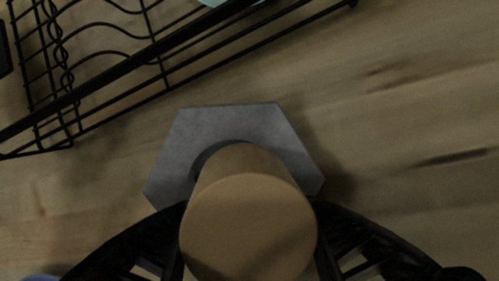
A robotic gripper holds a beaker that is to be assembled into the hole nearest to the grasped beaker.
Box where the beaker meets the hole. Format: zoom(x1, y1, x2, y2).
zoom(100, 51, 330, 281)
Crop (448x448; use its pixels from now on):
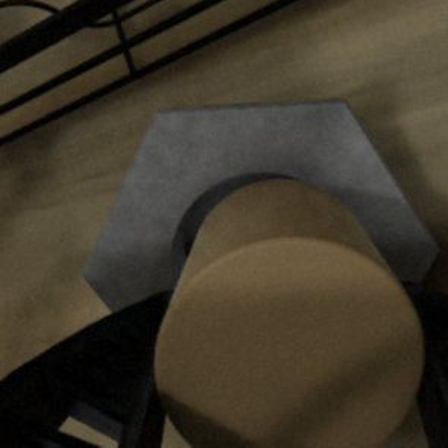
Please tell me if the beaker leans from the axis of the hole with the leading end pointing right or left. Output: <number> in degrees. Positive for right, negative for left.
-1.4
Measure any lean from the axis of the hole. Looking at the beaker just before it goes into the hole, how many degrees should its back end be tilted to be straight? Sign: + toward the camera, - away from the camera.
+1.5°
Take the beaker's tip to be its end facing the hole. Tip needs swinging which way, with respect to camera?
Away from the camera.
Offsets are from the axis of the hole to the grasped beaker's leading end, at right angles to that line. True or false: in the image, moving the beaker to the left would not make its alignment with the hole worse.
True
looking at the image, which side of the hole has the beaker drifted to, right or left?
right
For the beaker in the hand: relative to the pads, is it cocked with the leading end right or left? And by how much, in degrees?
left, 1.4°
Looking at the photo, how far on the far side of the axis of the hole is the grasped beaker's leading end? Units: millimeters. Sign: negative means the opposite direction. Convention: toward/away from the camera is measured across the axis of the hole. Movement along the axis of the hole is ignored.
-1
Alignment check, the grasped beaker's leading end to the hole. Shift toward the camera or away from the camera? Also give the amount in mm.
away, 1 mm
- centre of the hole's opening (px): (262, 262)
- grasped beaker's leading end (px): (280, 263)
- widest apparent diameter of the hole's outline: 183 px
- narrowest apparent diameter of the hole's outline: 173 px
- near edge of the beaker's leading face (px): (281, 177)
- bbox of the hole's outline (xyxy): [170, 173, 353, 345]
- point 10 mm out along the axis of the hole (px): (262, 273)
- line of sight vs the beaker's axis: 22.7°
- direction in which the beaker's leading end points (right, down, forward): [-0.07, -0.20, 0.98]
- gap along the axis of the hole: 3 mm
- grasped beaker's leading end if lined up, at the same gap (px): (262, 265)
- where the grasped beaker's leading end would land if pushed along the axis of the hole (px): (280, 260)
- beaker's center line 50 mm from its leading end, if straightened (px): (284, 344)
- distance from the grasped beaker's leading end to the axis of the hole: 6 mm
